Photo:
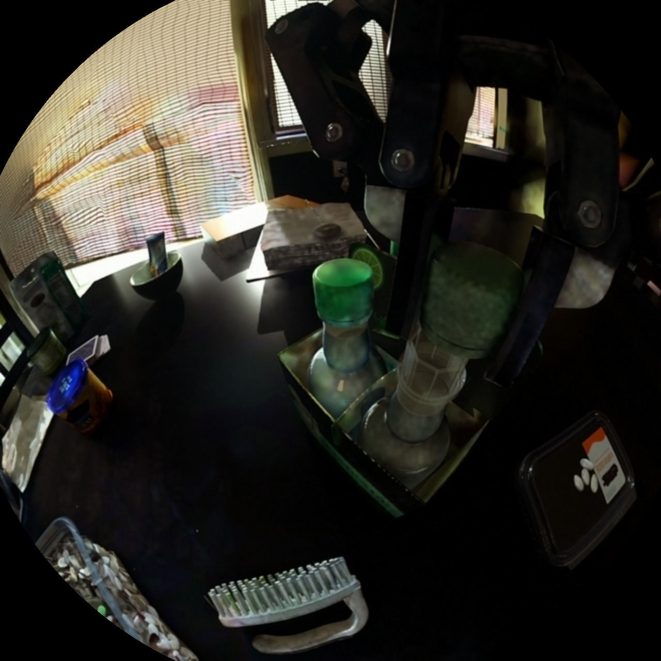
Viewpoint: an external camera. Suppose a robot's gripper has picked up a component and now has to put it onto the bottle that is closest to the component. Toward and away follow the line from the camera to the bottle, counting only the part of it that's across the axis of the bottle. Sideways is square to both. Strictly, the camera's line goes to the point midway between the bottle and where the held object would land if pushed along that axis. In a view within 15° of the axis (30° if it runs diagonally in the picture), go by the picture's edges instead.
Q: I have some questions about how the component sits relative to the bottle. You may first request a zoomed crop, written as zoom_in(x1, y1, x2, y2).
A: zoom_in(320, 240, 520, 440)
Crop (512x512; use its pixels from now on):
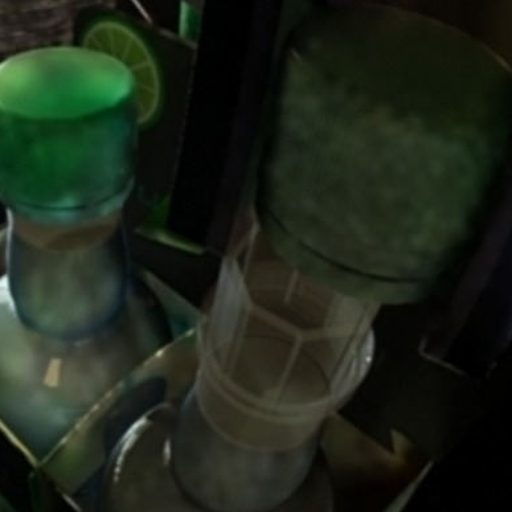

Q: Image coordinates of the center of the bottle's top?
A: (307, 272)

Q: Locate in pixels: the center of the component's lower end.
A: (362, 217)

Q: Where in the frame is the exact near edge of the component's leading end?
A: (337, 295)

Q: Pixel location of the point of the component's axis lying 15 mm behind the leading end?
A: (399, 101)

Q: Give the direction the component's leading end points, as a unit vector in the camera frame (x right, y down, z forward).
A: [0.08, 0.72, 0.69]

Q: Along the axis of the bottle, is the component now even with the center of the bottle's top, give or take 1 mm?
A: no

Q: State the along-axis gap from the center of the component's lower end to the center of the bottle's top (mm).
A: 9.4

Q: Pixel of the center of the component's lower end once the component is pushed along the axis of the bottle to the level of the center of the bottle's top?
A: (340, 276)

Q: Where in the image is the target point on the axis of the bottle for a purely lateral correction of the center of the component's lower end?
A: (326, 213)

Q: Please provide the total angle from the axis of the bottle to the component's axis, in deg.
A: 0
